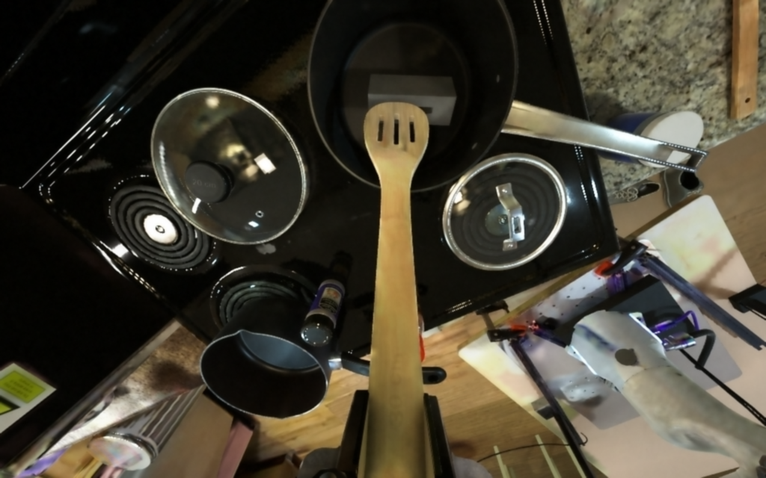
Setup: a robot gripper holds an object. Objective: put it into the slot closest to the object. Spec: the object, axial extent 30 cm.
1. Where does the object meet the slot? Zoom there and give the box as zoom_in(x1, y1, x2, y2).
zoom_in(260, 20, 480, 240)
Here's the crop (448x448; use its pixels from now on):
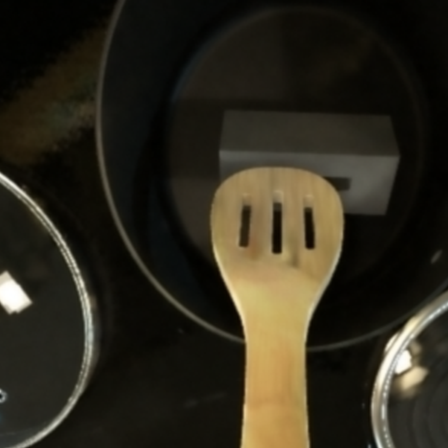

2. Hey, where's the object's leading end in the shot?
(278, 171)

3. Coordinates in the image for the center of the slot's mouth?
(296, 184)

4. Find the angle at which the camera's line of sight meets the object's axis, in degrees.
27

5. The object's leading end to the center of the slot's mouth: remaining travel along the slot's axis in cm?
0.66 cm

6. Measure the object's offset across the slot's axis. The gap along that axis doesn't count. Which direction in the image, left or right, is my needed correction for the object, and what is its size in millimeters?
Right, 9.3 mm

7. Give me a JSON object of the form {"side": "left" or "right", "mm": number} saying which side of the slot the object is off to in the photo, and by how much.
{"side": "left", "mm": 9.3}

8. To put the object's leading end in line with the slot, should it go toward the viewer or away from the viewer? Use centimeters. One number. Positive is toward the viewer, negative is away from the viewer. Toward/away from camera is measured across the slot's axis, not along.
-1.03

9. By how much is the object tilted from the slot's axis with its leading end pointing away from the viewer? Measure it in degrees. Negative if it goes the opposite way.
0

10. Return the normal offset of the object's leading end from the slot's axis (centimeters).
1.39
